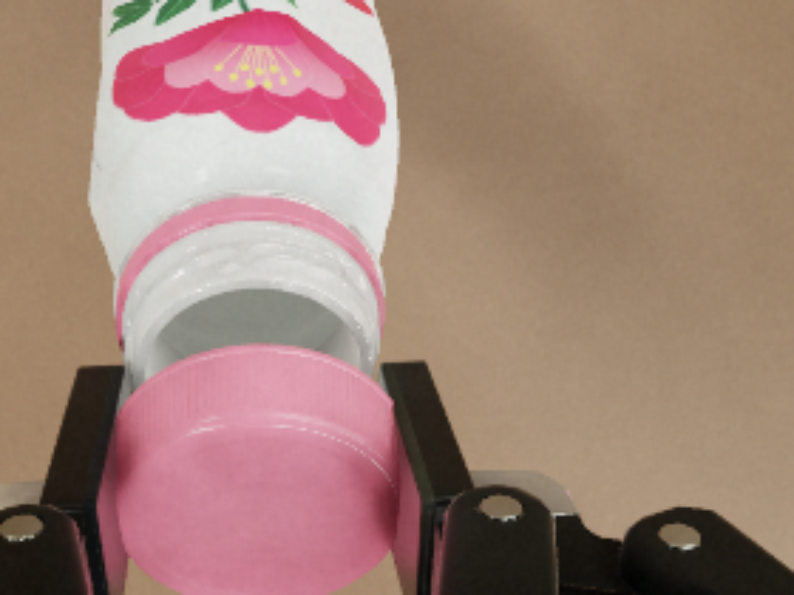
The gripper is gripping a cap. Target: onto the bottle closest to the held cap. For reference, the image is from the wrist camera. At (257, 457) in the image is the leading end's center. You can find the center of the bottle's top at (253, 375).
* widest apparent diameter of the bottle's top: 244 px
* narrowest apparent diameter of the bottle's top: 182 px
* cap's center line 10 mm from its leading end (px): (260, 513)
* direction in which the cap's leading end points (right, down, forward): [-0.12, -0.71, 0.69]
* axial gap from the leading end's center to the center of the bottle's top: 11 mm
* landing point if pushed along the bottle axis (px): (253, 401)

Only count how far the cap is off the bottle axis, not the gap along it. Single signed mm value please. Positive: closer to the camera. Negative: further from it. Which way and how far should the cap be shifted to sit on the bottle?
5

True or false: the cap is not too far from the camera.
False

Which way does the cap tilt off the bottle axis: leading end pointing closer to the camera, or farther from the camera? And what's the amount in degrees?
0 degrees

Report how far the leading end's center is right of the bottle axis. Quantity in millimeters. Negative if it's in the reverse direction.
0

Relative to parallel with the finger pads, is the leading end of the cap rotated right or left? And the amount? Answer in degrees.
0 degrees

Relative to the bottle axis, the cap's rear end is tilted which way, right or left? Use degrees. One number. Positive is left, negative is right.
+1
